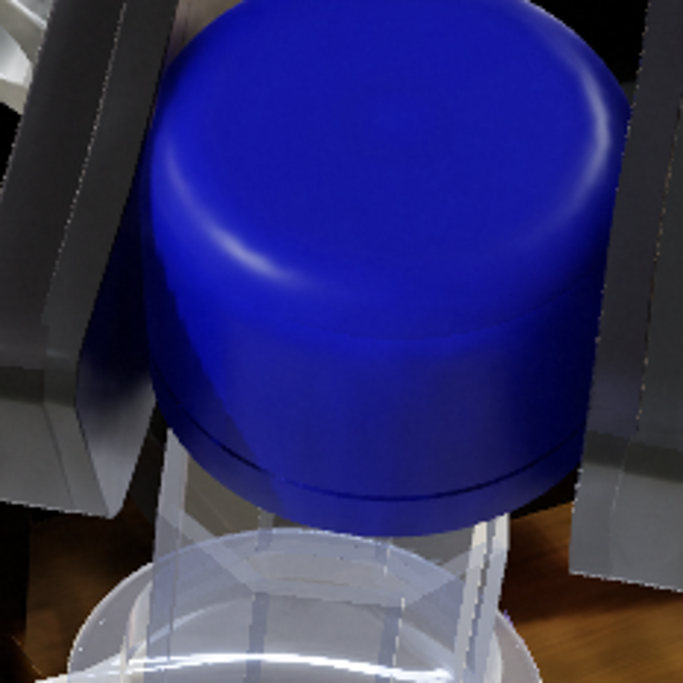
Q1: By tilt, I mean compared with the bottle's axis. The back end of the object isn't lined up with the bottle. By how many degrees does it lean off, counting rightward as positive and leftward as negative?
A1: -4°
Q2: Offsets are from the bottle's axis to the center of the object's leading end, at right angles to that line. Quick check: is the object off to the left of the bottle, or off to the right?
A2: It's off to the right.
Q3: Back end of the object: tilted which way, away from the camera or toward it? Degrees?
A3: Toward the camera, 13°
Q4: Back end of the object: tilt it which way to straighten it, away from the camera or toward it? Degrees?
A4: Away from the camera, 13°
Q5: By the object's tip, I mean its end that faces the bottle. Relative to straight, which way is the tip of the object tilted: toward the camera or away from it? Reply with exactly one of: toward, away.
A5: away
